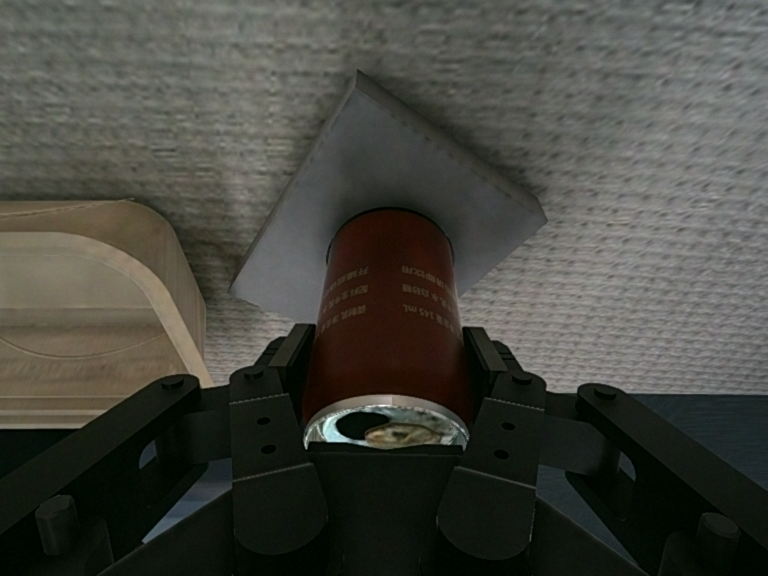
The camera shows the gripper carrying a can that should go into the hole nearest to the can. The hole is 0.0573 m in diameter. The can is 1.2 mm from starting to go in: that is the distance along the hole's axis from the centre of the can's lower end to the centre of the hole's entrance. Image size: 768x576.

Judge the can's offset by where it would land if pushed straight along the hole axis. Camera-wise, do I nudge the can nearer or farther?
farther
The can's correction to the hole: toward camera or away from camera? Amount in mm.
Away from camera, 6 mm.
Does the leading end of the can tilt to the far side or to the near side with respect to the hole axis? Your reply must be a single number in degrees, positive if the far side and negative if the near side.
+1
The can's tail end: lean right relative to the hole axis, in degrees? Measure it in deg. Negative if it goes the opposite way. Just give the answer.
-1
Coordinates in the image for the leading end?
[390, 256]
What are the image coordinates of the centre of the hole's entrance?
[390, 264]
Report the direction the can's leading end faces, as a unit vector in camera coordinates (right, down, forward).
[0.02, -0.69, 0.72]
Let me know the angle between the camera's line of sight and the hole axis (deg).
42 degrees
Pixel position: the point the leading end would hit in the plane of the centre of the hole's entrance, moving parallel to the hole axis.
[390, 255]
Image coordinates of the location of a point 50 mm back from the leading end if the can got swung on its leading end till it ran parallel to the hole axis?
[392, 348]
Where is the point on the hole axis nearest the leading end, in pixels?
[390, 266]
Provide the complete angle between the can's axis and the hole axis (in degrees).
2 degrees
